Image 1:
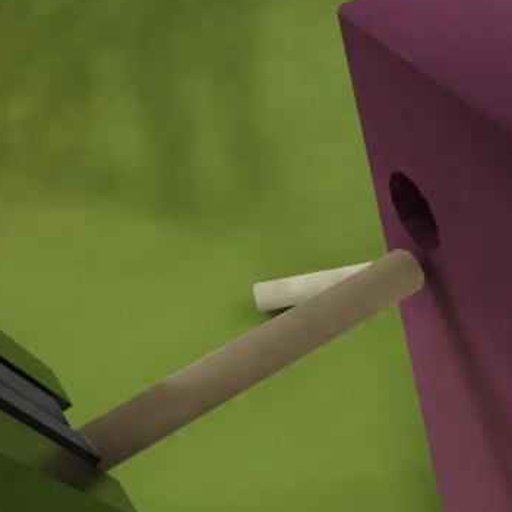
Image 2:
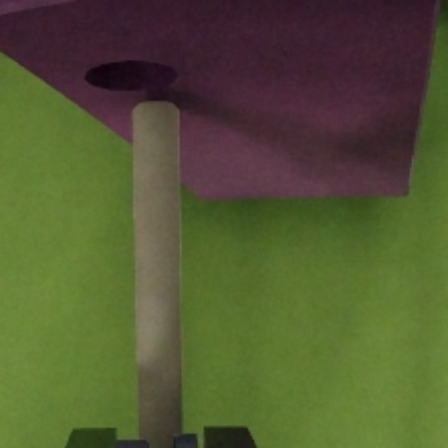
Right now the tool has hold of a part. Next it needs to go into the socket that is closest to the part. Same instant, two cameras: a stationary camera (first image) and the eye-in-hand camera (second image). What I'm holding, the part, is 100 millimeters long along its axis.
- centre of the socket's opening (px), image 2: (131, 76)
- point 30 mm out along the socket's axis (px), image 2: (138, 420)
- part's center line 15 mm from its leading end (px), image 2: (158, 264)
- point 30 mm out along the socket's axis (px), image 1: (79, 375)
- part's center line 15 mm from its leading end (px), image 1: (266, 350)

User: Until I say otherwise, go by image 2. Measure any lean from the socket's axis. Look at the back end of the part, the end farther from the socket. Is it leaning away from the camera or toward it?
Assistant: Away
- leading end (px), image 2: (155, 104)
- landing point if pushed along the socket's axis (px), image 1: (425, 259)

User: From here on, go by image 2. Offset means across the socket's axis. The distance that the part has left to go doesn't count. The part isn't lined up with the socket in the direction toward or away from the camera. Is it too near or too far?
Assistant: Too far

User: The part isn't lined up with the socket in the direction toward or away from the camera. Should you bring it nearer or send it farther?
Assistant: Nearer
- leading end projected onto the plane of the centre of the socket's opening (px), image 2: (155, 92)
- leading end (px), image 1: (414, 265)
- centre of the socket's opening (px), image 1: (413, 213)
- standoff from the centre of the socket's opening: 1.2 mm

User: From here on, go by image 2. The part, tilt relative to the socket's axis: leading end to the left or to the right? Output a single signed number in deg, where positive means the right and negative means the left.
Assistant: 0

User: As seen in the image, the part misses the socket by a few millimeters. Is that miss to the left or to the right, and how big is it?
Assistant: To the right, 2.1 mm

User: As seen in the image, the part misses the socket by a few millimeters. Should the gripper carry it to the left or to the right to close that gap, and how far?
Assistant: To the left, 2.1 mm

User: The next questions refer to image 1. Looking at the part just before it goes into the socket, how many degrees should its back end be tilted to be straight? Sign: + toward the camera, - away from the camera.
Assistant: +4°

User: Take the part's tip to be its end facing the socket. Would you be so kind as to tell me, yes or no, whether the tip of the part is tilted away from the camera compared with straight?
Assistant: No

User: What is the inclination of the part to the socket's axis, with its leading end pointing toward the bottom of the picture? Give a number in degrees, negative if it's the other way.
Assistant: -3
